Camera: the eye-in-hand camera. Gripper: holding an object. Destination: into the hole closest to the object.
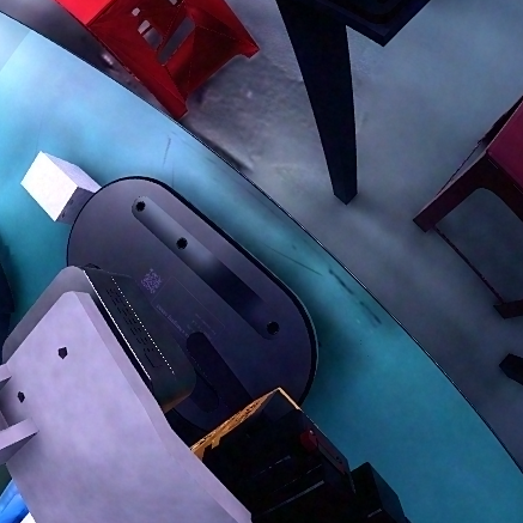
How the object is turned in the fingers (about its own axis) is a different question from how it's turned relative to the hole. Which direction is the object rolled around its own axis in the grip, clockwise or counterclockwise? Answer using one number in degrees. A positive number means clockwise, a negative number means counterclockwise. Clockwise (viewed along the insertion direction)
28
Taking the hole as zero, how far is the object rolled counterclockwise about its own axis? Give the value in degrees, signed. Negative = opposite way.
-28
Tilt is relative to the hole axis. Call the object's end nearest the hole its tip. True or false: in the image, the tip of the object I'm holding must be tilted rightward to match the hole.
False
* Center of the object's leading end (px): (191, 334)
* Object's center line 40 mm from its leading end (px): (236, 397)
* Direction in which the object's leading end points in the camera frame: [-0.57, -0.79, 0.22]
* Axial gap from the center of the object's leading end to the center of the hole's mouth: 0.1159 m
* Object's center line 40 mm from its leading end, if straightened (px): (246, 389)
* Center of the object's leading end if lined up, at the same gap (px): (190, 335)
